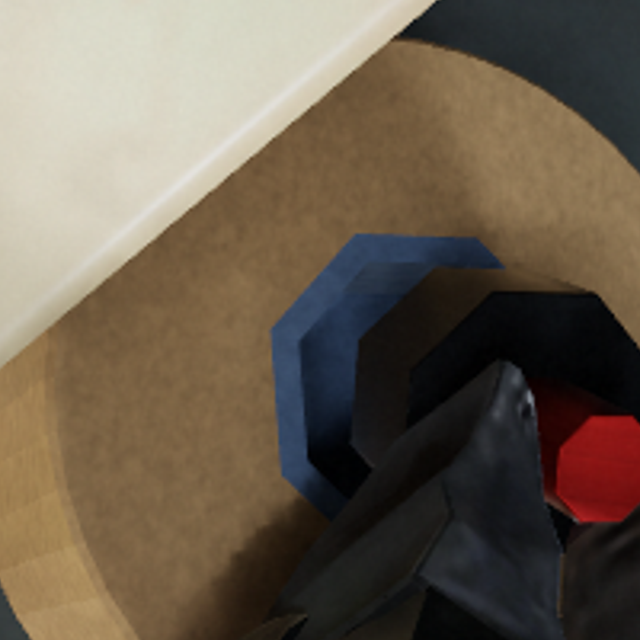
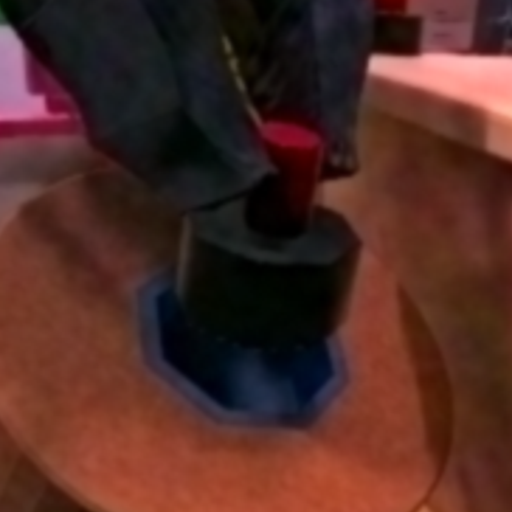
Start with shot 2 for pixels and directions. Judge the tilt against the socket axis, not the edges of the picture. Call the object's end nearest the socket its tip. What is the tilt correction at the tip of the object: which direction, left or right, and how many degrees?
Left, 20°

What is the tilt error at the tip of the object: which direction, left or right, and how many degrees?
Right, 20°

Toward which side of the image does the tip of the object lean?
Right

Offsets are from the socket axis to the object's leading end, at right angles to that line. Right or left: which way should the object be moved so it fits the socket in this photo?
right

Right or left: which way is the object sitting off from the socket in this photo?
left

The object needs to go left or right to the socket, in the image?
Right

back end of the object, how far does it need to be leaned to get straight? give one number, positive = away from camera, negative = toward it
-12°

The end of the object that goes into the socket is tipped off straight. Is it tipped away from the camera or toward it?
toward

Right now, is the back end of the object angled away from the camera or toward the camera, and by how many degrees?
Away from the camera, 12 degrees
